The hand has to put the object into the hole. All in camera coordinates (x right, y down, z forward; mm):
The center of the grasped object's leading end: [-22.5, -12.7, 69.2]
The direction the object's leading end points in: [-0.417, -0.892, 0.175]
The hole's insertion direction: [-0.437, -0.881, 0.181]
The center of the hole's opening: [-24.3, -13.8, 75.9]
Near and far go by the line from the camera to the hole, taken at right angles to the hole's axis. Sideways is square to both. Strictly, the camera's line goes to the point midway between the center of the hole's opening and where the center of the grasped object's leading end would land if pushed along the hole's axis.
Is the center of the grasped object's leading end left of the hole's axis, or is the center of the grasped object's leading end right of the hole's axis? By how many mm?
0.3 mm left

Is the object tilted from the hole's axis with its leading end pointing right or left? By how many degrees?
1° right

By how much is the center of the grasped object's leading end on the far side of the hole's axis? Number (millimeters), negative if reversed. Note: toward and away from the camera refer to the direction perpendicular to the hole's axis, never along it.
-6.4
